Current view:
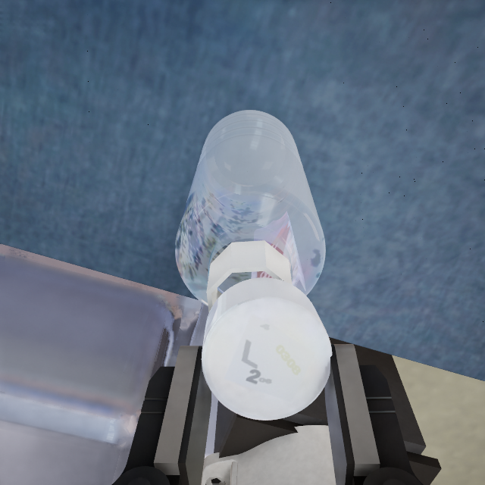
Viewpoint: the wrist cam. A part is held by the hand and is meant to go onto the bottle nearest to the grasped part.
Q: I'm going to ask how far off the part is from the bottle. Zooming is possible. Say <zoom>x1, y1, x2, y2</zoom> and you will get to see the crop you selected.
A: <zoom>150, 240, 370, 460</zoom>
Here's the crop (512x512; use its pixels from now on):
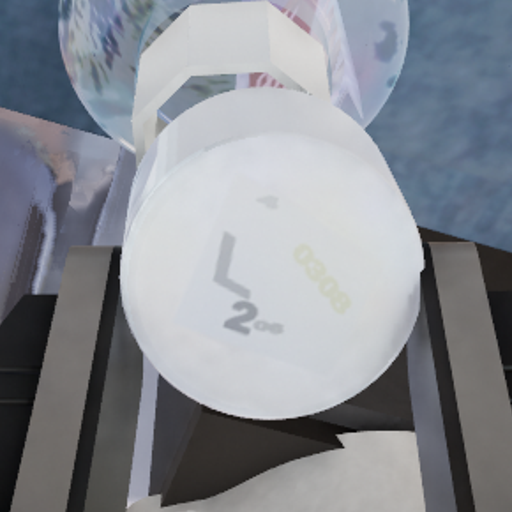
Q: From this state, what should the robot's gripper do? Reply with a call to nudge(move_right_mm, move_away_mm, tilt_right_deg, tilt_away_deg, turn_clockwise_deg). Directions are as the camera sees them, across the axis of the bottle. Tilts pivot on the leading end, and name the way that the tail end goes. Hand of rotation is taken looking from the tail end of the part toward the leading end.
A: nudge(-3.2, -3.6, -3, 15, 0)
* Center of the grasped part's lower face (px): [261, 211]
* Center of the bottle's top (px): [235, 151]
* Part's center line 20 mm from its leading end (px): [272, 278]
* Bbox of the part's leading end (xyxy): [130, 85, 392, 333]
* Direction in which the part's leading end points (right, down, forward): [-0.02, -0.19, 0.98]
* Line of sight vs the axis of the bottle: 34 deg
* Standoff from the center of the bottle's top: 8.2 mm
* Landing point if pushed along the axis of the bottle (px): [260, 174]
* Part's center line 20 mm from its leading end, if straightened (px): [264, 321]
